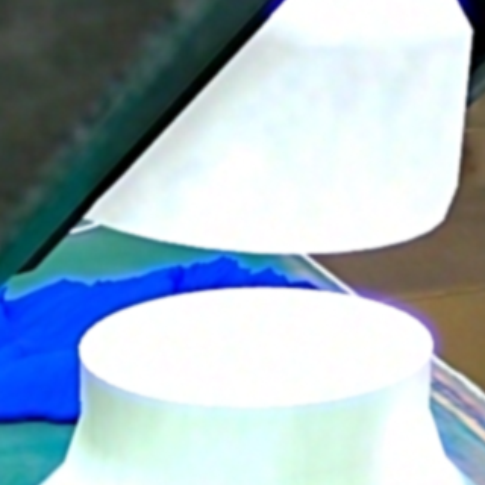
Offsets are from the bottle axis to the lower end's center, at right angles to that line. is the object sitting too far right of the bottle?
no
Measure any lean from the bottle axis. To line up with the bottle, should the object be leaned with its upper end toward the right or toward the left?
Its upper end should be leaned toward the left.
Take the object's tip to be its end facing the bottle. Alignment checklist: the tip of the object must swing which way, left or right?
right
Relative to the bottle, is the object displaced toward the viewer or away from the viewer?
Away from the viewer
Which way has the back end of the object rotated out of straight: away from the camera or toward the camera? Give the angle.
Toward the camera, 4°
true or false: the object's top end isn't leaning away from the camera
true
